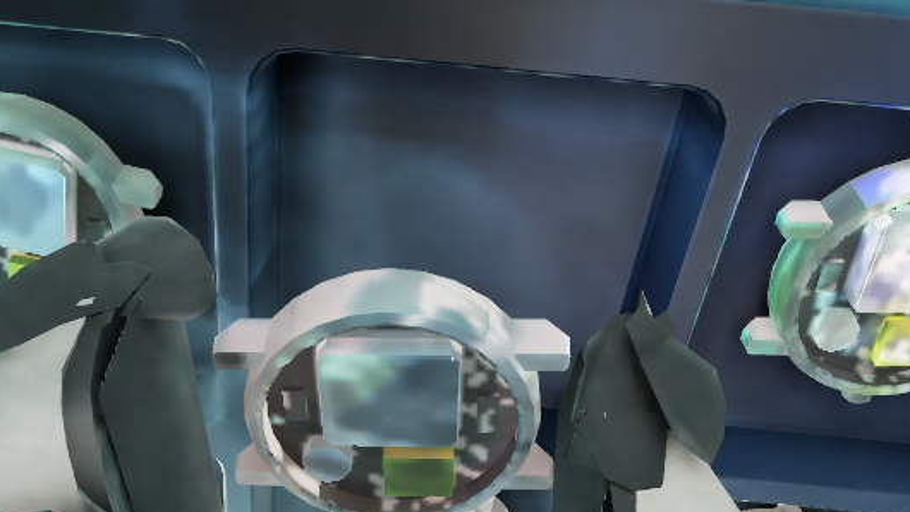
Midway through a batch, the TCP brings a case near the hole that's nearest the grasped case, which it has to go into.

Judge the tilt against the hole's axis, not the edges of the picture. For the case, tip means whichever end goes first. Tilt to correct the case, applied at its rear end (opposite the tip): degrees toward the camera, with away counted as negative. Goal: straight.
4°

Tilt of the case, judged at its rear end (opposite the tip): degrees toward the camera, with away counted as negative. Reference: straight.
-4°

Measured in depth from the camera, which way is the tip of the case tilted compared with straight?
Toward the camera

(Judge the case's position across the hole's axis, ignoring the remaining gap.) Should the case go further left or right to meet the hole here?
right

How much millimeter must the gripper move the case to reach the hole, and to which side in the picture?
8 mm to the right

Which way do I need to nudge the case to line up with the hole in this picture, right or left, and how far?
Right, 8 mm
